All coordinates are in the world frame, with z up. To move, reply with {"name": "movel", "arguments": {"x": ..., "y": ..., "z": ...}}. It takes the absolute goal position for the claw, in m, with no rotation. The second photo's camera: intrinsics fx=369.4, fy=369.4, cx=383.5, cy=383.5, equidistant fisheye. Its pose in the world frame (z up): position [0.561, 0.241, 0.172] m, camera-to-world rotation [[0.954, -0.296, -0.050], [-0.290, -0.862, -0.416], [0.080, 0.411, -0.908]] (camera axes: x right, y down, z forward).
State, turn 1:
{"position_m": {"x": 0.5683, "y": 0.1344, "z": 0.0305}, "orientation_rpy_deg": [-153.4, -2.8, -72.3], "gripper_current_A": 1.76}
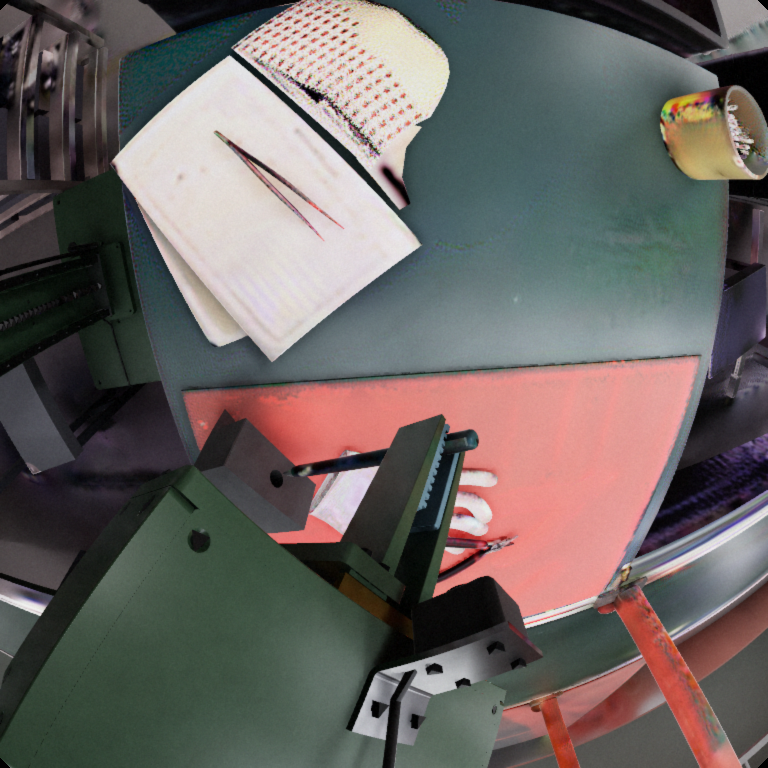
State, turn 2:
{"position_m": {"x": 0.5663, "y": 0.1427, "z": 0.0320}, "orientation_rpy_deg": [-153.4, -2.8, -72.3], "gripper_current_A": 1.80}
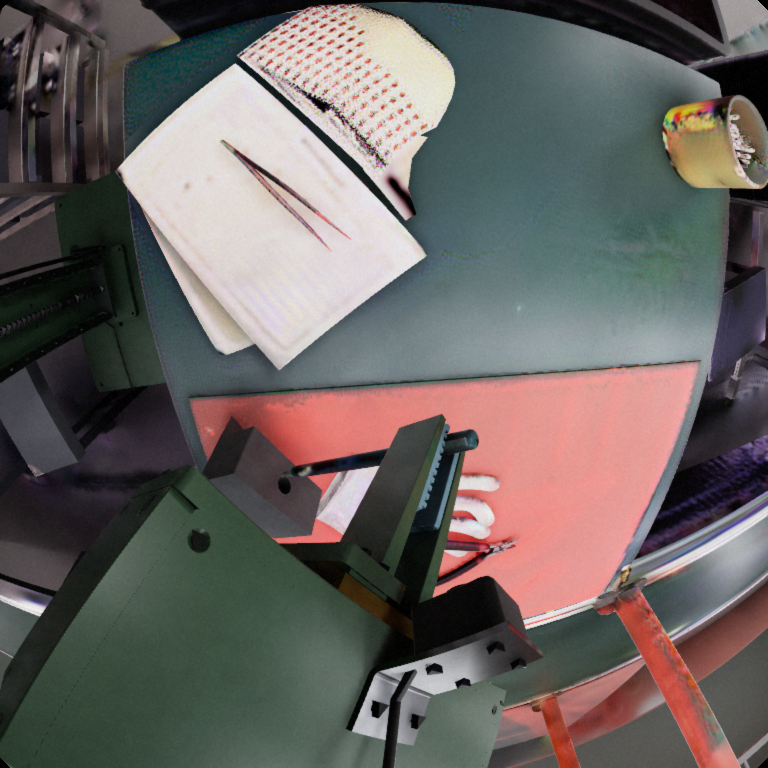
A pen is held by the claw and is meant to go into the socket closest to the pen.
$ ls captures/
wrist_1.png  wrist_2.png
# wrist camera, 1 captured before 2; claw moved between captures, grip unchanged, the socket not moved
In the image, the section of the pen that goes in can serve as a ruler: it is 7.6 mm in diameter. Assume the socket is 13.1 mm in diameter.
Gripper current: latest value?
1.80 A
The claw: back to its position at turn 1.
{"name": "movel", "arguments": {"x": 0.5683, "y": 0.1344, "z": 0.0305}}
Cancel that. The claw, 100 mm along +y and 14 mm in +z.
{"name": "movel", "arguments": {"x": 0.5663, "y": 0.2427, "z": 0.0460}}
